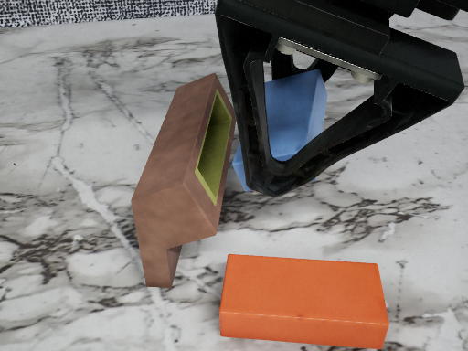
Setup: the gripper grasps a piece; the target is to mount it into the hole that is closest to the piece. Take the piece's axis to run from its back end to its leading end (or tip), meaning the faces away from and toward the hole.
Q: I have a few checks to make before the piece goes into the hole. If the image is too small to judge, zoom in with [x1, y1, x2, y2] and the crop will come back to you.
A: [180, 40, 390, 250]
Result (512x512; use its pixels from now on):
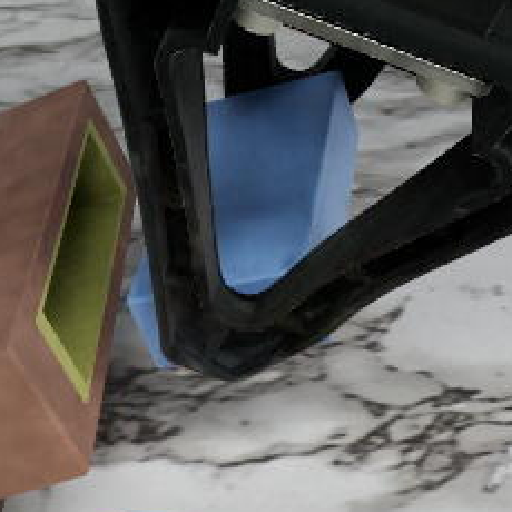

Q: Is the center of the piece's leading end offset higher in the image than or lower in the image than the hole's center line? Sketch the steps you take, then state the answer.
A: Leading end at (177, 225), hole at (88, 245)
Gap along the axis ≈ 16.8 mm
Pushed straight in, it lands at (92, 255)
Its miss has a component of 11.2 px down in the image
Scale that way ≈ 5.58 px/mm
Offset = 11.2 / 5.58 = 2.0 mm
=> lower

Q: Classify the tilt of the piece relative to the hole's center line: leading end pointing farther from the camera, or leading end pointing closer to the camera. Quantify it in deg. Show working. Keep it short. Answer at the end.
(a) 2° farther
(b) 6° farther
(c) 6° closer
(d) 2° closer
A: If it were straight, the piece would be seen about 75° from end-on
It's seen about 69° from end-on
Its back end leans 75 - 69 = 6° closer to the camera, so its leading end points farther from the camera
=> b

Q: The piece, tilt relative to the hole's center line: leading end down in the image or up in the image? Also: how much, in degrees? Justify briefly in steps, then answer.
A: Leading end at (177, 225)
20 mm back along its center line: (286, 203)
If it were straight, that would be at (285, 188)
The difference has a component of 14.4 px down in the image
At about 5.93 px/mm, that's 14.4 / 5.93 = 2.4 mm
Its back end leans asin(2.4 / 20) = 7° that way, so its leading end points up in the image
=> up, 7°

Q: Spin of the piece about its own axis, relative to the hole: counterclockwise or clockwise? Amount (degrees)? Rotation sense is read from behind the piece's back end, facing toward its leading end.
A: counterclockwise, 1°

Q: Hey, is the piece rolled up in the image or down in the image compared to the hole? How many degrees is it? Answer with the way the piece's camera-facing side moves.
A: down, 1°

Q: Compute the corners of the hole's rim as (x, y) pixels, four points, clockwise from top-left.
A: (89, 130), (123, 194), (86, 385), (42, 311)

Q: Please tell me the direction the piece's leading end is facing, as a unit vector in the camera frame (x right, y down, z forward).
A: [-0.90, 0.15, 0.41]

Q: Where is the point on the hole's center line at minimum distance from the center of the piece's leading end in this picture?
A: (173, 215)
